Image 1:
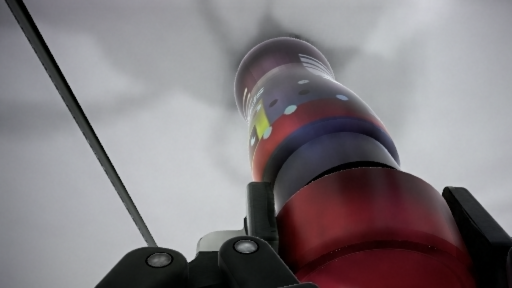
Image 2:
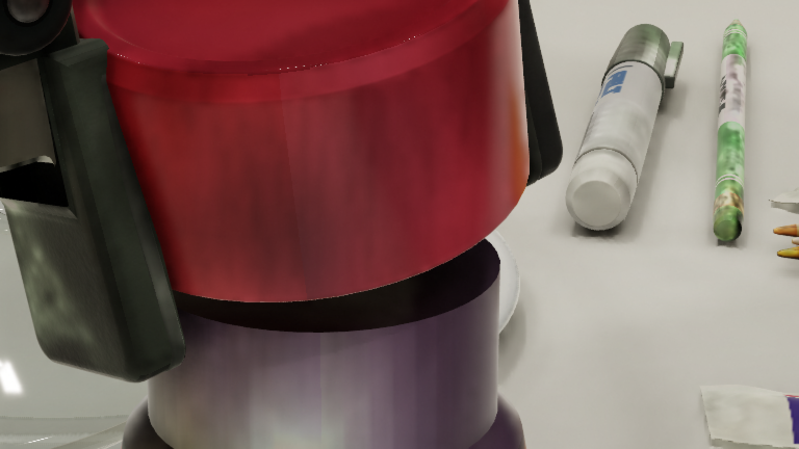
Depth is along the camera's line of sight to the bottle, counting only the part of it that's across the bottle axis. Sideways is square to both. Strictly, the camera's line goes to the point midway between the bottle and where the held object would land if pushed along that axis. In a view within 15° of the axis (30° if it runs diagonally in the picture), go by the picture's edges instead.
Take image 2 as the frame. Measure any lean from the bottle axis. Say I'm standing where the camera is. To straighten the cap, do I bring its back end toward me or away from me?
Away

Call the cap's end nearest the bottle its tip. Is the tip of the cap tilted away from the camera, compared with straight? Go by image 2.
Yes

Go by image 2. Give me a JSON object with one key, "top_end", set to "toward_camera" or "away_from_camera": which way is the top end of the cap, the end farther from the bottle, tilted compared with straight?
{"top_end": "toward_camera"}

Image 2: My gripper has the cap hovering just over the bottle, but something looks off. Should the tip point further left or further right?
Further left.

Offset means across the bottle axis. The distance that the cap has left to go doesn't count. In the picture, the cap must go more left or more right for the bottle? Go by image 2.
More right
